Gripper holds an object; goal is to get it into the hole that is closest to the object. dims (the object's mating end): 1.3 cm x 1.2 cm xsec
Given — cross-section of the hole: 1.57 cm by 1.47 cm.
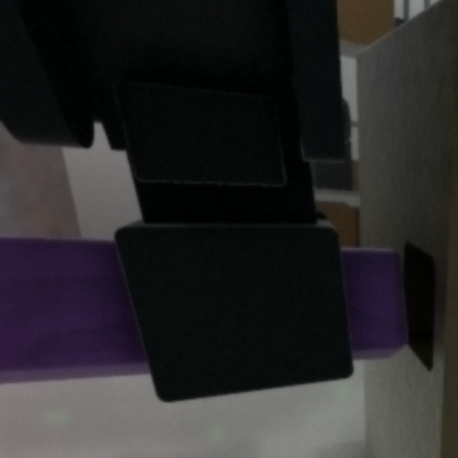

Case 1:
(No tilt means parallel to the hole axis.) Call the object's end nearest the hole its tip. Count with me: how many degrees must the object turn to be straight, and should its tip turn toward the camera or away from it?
4 degrees, away from the camera.
